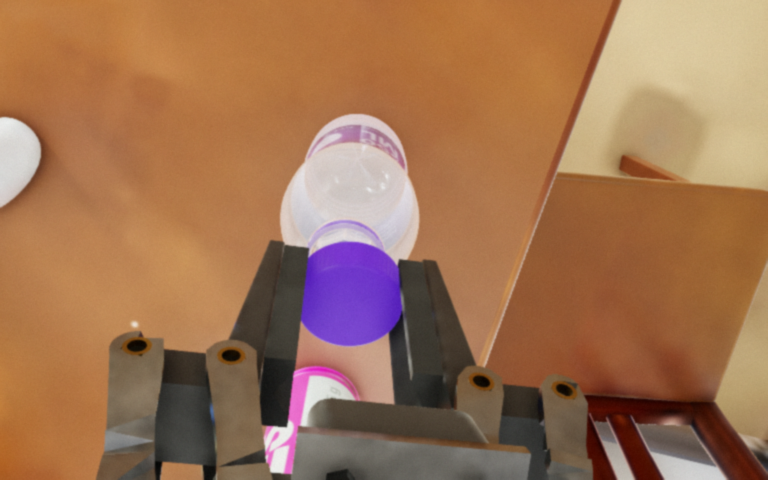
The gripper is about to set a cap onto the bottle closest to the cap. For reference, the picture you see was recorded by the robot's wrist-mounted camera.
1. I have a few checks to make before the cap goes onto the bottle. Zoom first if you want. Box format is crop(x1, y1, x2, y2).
crop(230, 110, 470, 350)
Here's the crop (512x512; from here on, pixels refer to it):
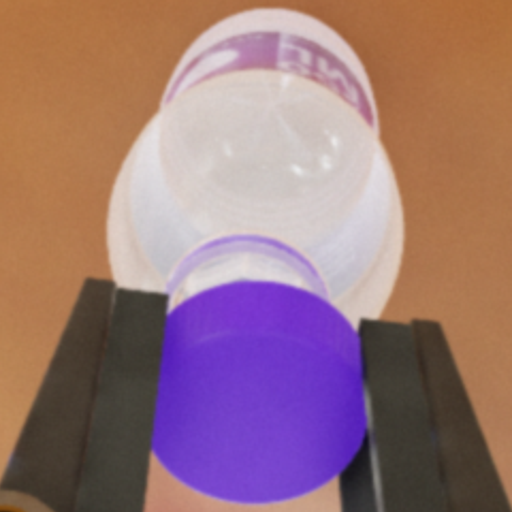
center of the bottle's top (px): [242, 344]
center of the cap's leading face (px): [255, 372]
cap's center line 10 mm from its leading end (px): [254, 415]
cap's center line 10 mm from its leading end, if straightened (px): [253, 399]
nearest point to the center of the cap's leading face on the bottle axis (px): [232, 424]
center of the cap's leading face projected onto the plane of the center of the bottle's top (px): [262, 299]

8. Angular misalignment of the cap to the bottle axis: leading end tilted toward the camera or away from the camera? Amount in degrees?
toward, 15°

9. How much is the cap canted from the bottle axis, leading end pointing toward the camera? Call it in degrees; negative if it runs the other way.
+15

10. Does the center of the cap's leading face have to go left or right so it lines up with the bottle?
left

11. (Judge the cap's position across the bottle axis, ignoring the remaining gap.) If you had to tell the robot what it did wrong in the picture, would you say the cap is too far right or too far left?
I'd say it's too far right.

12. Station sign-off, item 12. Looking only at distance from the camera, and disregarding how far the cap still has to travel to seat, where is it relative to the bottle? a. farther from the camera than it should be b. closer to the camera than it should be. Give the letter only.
b

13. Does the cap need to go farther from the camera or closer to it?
Farther from the camera, by 8.6 mm.
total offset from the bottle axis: 9.0 mm
